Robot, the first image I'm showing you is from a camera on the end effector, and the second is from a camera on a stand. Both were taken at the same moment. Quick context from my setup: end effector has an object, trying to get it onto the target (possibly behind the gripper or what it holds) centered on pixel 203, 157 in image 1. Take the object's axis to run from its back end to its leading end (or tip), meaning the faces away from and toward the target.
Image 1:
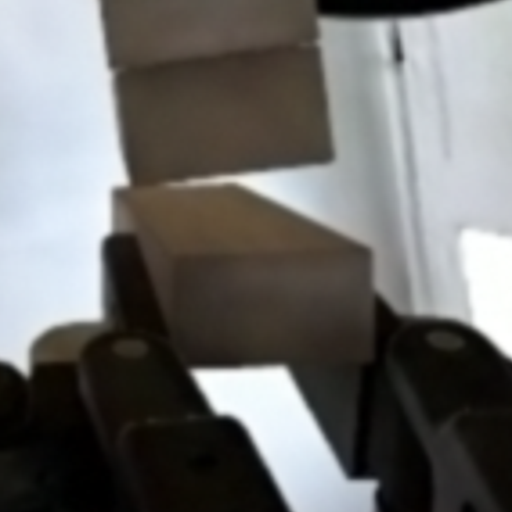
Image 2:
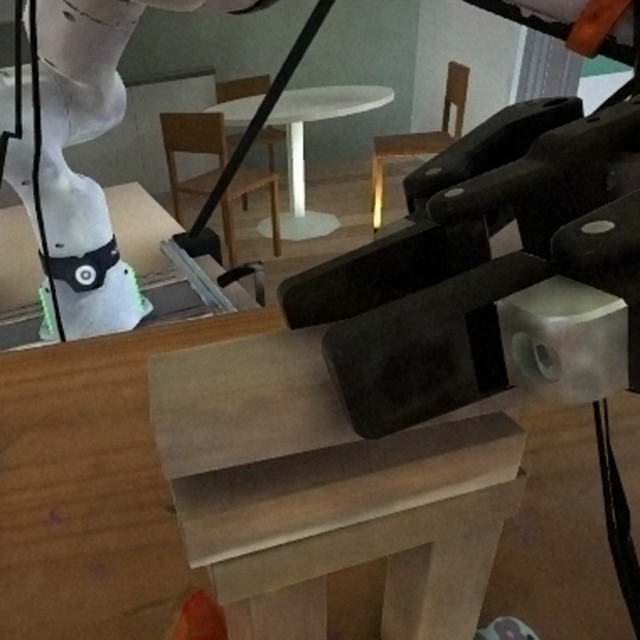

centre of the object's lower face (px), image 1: (212, 210)
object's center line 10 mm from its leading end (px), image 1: (214, 272)
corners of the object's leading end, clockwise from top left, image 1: (110, 186), (238, 182), (375, 247), (172, 255)
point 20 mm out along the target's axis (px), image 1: (219, 282)
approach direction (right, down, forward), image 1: [-0.14, -0.99, -0.04]
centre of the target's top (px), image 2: (334, 434)
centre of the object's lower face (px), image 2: (334, 406)
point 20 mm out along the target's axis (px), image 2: (335, 360)
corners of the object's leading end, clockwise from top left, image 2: (159, 409), (468, 346), (548, 402), (165, 482)
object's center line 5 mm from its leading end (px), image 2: (333, 386)
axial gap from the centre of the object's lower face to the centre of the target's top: 8 mm
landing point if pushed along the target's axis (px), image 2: (334, 435)
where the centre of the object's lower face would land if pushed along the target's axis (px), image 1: (205, 157)
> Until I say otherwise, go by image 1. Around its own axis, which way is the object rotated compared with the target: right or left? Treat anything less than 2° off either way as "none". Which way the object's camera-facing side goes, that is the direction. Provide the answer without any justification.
right
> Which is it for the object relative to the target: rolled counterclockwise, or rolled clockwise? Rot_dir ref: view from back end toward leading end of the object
clockwise
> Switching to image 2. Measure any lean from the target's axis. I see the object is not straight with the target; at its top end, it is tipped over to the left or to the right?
It is tipped to the left.
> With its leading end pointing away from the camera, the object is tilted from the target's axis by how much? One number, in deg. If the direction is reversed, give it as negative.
-5
